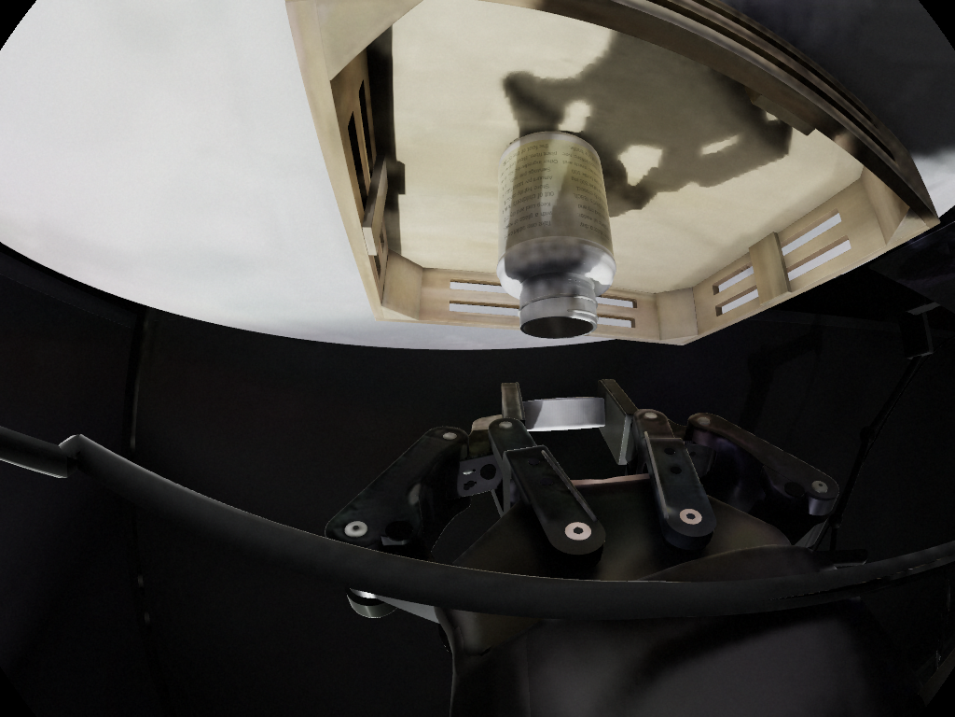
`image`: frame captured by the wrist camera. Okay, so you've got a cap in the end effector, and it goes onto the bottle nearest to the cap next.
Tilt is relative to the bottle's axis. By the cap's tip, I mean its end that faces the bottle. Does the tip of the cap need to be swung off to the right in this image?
Yes.
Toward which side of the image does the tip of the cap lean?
Left
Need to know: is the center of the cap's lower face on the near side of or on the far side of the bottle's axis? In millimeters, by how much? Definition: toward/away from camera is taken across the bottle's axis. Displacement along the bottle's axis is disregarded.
far side, 2.1 mm
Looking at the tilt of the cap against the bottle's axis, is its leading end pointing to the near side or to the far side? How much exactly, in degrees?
near side, 1 degree
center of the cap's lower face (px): [559, 402]
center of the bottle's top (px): [558, 328]
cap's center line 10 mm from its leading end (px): [560, 425]
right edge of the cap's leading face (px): [604, 399]
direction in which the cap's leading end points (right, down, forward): [-0.03, -0.98, 0.21]
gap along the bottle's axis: 32.8 mm
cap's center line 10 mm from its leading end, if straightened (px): [559, 425]
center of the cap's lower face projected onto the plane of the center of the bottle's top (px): [558, 329]
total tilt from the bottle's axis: 3 degrees
